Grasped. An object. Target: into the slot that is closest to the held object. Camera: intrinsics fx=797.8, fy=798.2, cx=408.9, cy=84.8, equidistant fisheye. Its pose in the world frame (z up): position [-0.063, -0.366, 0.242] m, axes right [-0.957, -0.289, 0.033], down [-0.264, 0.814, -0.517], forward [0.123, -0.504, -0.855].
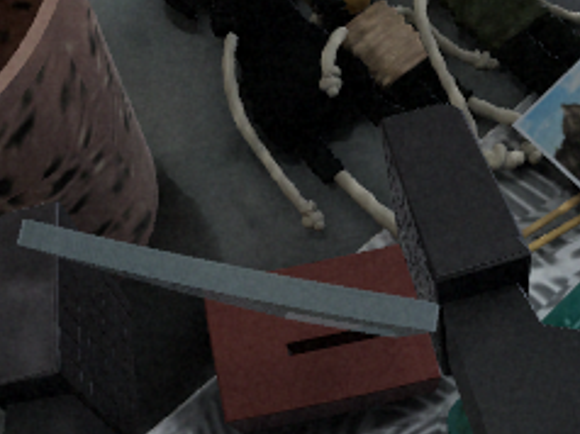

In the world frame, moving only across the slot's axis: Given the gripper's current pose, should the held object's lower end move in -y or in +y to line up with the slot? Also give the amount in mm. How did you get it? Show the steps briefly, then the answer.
Move right ≈ 0.3 mm, along [-0.96, -0.29, 0.00]
Move down in the image ≈ 2.4 mm, along [-0.29, 0.96, 0.00]
y: 0.3 × -0.29 + 2.4 × 0.96 = 2.2 mm
Final answer: +y, 2.2 mm

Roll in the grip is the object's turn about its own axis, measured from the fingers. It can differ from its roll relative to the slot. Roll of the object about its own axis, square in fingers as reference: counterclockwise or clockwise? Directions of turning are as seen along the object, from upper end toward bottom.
clockwise

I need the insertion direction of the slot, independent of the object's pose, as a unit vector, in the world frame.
[0.00, 0.00, -1.00]

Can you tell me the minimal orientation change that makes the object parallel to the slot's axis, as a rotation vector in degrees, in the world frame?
[12, 4, 0]

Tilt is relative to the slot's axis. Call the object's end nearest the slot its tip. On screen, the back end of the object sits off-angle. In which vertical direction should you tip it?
Up

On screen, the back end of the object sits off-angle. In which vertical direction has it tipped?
Down

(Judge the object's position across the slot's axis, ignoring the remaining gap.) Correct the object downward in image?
Yes

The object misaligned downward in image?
No

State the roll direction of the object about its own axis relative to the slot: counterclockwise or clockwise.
clockwise

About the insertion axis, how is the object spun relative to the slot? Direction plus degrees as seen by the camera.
CW 23°

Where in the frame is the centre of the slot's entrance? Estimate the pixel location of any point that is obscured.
(343, 338)

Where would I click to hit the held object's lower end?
(341, 325)

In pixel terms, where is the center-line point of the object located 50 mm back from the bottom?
(329, 320)

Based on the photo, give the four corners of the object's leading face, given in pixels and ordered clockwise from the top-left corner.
(289, 312), (394, 331), (393, 337), (288, 318)

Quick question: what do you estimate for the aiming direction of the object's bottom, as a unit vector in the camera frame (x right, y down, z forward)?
[-0.03, 0.31, 0.95]

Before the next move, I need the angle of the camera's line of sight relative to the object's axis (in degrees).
3°

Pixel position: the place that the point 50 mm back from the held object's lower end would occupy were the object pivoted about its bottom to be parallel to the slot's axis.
(330, 268)

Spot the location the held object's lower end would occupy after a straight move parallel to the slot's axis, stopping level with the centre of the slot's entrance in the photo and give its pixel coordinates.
(342, 329)
